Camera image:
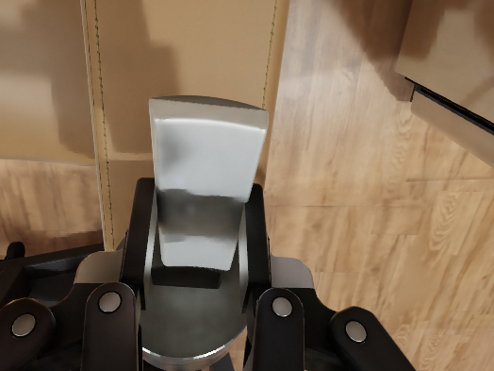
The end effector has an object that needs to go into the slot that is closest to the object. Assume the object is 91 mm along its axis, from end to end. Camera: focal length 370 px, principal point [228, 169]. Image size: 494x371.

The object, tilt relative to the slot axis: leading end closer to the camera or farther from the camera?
Closer
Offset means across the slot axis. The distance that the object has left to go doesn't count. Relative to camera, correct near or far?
Near
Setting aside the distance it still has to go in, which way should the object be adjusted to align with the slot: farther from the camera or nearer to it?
Nearer
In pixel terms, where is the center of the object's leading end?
[196, 260]
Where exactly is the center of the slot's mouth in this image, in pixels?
[185, 274]
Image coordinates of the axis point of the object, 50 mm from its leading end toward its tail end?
[202, 197]
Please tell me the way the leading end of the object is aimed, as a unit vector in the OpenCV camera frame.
[-0.10, 0.62, 0.78]
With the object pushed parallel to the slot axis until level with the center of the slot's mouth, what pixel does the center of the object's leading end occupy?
[196, 267]
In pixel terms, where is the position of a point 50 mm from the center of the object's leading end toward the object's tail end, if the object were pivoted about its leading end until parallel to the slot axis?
[200, 206]
